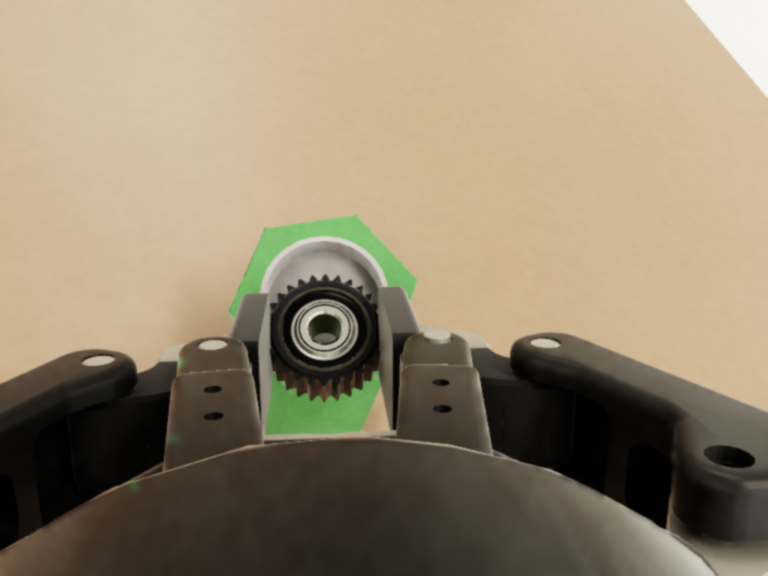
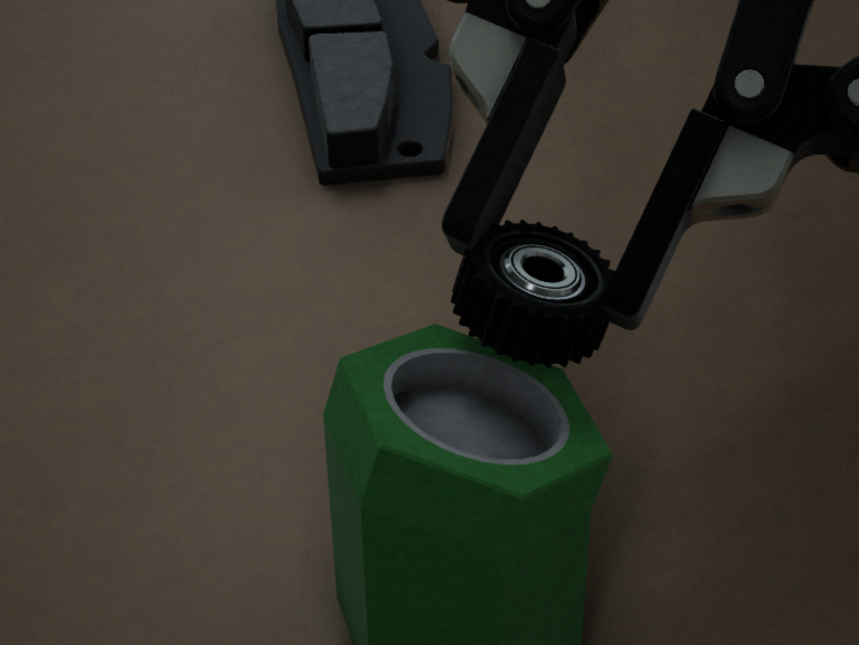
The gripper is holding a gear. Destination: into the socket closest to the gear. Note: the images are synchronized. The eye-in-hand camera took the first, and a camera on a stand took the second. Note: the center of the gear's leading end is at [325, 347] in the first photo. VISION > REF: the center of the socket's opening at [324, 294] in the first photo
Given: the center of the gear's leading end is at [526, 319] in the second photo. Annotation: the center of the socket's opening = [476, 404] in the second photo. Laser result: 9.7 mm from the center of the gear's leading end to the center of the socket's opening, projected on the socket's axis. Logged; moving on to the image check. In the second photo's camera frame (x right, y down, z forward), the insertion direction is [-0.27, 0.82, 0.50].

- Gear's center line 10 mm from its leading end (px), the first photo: [324, 331]
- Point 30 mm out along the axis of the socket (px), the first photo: [326, 249]
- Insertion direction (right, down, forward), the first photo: [-0.08, 0.36, 0.93]
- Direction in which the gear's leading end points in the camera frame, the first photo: [-0.06, 0.46, 0.89]
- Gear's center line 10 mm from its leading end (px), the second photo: [541, 276]
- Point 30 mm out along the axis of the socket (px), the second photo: [526, 260]
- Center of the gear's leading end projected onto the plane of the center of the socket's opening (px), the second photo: [510, 362]
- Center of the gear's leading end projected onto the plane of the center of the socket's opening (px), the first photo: [324, 358]

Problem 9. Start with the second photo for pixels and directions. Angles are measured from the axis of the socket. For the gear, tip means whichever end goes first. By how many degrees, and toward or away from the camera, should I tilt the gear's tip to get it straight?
6.7 degrees, toward the camera.

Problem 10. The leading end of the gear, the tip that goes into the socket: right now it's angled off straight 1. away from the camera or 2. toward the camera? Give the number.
1

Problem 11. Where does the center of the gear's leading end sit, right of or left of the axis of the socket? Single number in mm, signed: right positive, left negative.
+3.2

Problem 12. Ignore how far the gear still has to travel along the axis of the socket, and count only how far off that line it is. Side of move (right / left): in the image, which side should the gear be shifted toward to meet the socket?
Left

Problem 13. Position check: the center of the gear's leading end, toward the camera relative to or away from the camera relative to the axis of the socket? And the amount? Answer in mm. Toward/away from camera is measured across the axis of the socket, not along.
Away, 17.4 mm
